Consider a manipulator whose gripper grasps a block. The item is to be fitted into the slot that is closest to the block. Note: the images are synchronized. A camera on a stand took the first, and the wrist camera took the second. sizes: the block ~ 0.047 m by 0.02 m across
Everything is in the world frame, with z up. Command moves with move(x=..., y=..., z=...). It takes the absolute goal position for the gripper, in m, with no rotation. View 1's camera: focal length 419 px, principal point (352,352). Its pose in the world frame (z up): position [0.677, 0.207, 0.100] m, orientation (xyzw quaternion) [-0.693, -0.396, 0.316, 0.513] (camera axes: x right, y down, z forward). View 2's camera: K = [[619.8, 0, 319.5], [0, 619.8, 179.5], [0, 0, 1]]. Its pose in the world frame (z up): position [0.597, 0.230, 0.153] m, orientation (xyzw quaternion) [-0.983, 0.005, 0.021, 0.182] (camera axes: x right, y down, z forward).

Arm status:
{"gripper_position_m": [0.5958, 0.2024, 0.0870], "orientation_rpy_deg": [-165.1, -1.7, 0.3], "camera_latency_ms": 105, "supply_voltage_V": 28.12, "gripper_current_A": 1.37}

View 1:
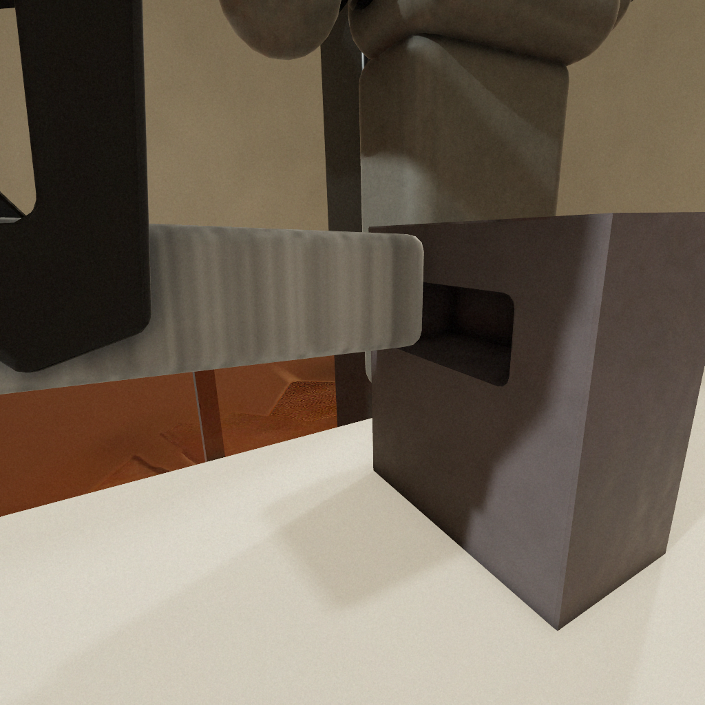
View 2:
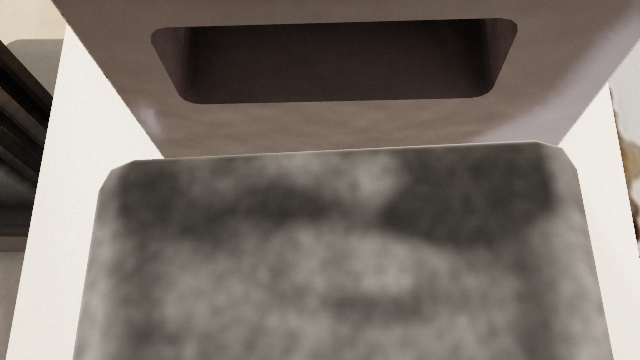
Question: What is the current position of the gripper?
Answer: [0.5958, 0.2024, 0.0870]
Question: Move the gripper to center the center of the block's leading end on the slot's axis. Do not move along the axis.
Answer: move(x=0.5955, y=0.2024, z=0.0755)
